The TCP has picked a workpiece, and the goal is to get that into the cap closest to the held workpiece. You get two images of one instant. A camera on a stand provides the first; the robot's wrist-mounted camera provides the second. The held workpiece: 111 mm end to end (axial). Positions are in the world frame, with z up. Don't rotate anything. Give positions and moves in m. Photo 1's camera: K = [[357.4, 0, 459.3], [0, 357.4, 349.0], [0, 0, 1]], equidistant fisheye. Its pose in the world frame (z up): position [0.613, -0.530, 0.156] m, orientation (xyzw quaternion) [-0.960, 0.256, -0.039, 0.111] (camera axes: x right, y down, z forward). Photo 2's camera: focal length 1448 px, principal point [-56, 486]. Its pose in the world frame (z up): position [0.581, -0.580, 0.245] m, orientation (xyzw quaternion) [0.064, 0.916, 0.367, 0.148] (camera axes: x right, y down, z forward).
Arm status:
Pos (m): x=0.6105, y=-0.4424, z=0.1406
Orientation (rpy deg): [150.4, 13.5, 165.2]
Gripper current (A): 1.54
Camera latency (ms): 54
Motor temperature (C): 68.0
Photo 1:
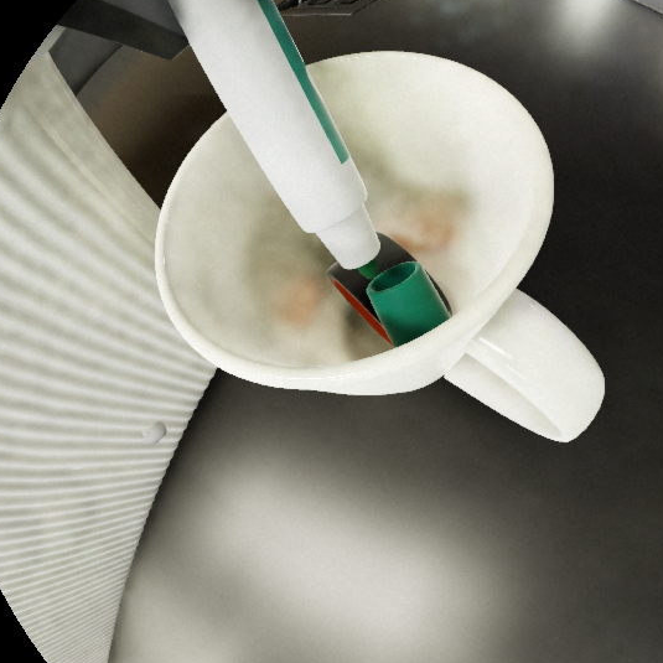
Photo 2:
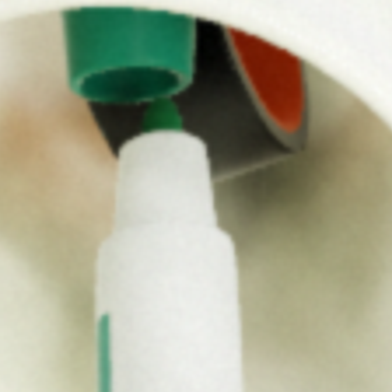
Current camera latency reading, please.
54 ms
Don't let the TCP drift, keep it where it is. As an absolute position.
x=0.6105, y=-0.4424, z=0.1406
